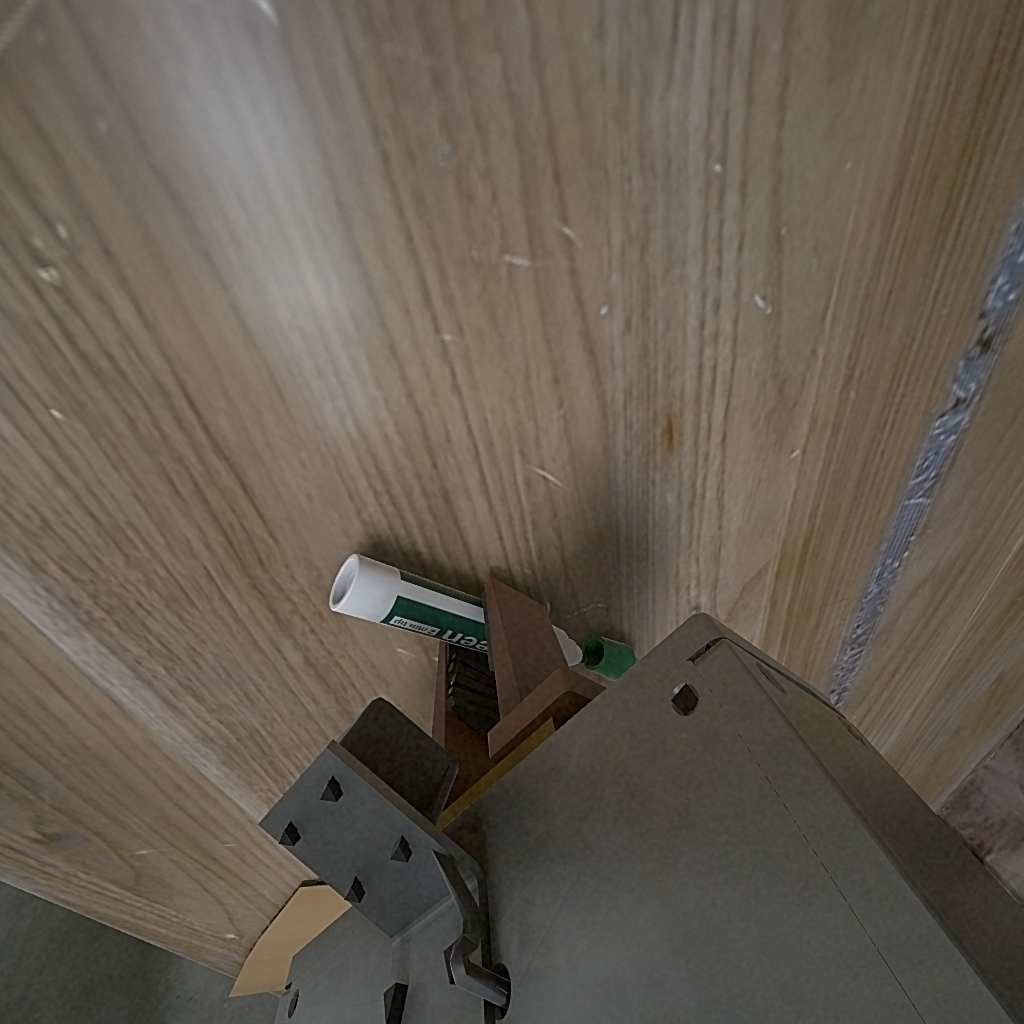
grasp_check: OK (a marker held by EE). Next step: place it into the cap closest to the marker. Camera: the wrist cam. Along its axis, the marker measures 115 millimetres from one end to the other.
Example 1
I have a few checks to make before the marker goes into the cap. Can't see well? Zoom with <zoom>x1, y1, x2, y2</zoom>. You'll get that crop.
<zoom>530, 620, 630, 720</zoom>
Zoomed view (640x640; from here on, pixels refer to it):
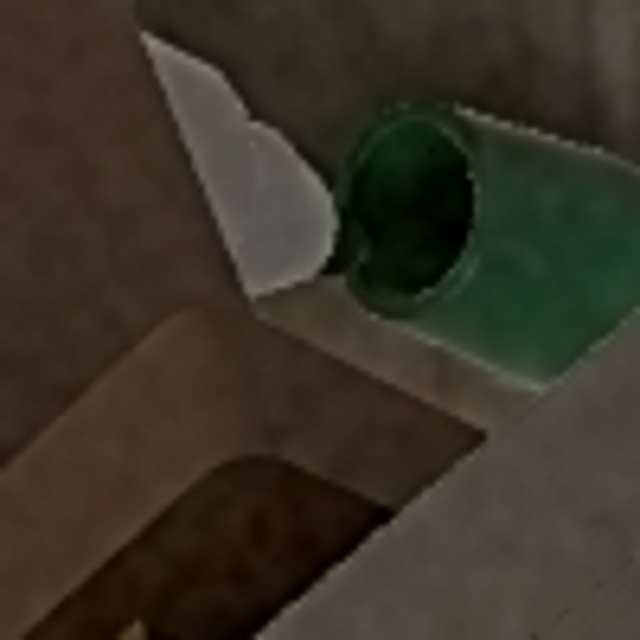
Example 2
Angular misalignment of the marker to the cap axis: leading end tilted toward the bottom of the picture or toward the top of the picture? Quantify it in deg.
1.0° up
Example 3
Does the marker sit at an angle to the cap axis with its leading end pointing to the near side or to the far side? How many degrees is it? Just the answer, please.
5.8° to the far side
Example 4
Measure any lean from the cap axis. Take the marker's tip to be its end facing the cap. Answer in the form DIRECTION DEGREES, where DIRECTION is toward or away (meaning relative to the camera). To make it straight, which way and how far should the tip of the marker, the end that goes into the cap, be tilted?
toward 5.8
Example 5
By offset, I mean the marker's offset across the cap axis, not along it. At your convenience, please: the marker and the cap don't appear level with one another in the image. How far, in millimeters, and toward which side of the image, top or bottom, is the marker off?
Toward the bottom, 4 mm
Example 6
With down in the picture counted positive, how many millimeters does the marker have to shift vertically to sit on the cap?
-4 mm
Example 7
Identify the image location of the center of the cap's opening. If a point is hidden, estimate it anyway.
[406, 208]
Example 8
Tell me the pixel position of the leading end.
[362, 249]
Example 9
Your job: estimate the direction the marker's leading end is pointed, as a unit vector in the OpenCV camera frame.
[0.74, 0.40, 0.55]
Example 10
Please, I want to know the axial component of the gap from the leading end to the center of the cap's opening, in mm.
4
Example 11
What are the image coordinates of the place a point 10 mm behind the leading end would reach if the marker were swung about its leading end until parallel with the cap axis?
[260, 213]
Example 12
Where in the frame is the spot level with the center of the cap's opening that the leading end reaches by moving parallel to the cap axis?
[406, 265]
